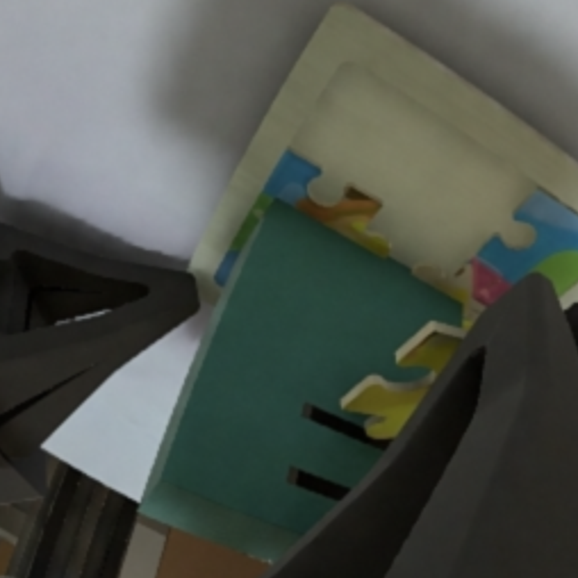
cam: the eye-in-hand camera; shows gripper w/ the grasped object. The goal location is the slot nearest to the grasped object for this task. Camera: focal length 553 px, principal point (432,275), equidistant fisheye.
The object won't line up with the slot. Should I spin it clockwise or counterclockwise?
Spin it 16° clockwise.
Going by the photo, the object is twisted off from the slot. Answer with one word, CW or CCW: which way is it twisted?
CCW
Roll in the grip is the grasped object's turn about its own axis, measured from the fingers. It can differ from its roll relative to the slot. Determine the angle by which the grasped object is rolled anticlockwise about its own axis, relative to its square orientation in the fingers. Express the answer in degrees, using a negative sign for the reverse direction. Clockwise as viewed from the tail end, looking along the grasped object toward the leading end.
25
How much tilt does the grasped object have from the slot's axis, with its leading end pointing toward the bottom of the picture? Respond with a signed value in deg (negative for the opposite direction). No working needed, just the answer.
0
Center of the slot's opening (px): (373,439)
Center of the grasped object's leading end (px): (375,434)
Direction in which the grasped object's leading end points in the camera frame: [-0.60, 0.57, 0.56]
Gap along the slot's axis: 1.2 mm
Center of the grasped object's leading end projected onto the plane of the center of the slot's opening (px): (372,436)
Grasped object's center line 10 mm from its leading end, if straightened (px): (401,416)
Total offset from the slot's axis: 0.7 mm
